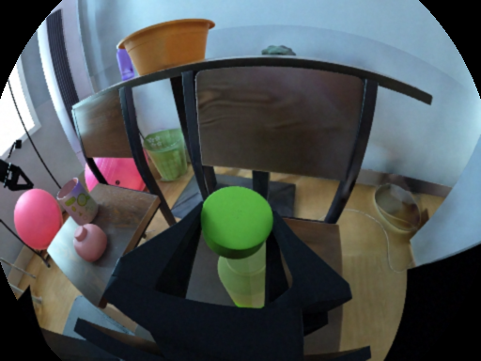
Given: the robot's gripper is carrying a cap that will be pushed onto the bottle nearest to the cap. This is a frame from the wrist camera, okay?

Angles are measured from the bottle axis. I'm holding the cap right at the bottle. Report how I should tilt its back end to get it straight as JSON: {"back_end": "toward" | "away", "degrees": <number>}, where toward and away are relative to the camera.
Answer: {"back_end": "away", "degrees": 8.3}

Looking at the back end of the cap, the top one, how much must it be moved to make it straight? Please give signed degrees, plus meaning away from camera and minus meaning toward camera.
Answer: +8.3°

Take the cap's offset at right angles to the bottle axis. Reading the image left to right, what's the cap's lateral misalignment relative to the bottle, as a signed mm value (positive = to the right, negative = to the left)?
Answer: -7.5 mm

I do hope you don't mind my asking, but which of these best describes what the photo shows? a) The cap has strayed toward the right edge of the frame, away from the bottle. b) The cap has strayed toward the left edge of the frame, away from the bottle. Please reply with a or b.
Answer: b

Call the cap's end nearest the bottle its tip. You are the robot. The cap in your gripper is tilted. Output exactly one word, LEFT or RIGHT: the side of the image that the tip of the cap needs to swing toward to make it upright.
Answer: RIGHT

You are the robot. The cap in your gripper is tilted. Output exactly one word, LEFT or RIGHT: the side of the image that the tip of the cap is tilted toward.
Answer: LEFT

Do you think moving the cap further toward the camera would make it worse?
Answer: No

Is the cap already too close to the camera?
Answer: No
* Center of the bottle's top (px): [247, 252]
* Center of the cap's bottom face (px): [234, 228]
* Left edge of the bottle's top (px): [224, 255]
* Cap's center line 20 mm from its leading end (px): [237, 215]
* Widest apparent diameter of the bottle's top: 44 px
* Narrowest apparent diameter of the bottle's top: 39 px
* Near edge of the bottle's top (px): [250, 272]
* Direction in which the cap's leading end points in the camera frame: [-0.11, 0.66, 0.75]
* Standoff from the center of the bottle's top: 4.02 cm
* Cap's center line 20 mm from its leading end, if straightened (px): [231, 212]
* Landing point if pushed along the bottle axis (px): [238, 251]
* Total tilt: 12.7°
